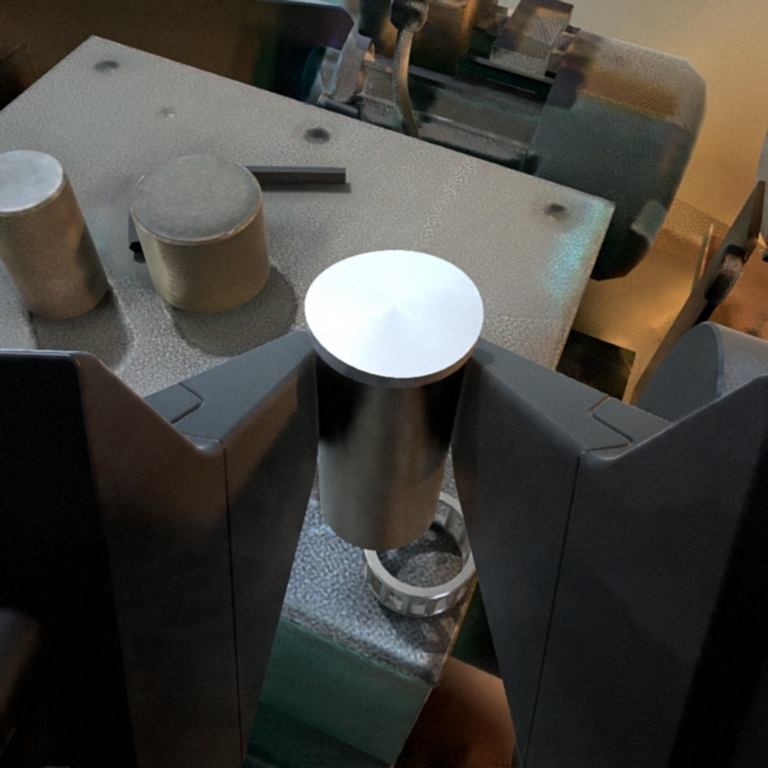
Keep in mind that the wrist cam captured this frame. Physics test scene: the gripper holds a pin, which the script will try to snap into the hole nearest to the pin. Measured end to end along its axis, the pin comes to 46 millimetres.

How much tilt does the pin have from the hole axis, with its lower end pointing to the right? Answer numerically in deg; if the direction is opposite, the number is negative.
1

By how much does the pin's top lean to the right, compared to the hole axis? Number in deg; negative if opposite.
-1

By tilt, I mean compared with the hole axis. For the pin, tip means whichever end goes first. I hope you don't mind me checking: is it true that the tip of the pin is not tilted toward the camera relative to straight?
No

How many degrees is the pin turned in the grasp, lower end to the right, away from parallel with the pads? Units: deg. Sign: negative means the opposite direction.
0

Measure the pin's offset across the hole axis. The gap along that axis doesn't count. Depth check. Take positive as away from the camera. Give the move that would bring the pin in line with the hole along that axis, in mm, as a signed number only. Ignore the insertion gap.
+7.3

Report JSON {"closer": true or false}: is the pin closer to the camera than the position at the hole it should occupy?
{"closer": true}
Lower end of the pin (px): [378, 498]
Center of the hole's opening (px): [422, 539]
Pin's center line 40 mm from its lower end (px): [391, 338]
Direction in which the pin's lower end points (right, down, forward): [-0.05, 0.63, 0.78]
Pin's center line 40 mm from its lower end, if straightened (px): [393, 361]
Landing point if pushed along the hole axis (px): [371, 564]
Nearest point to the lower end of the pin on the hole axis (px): [439, 470]
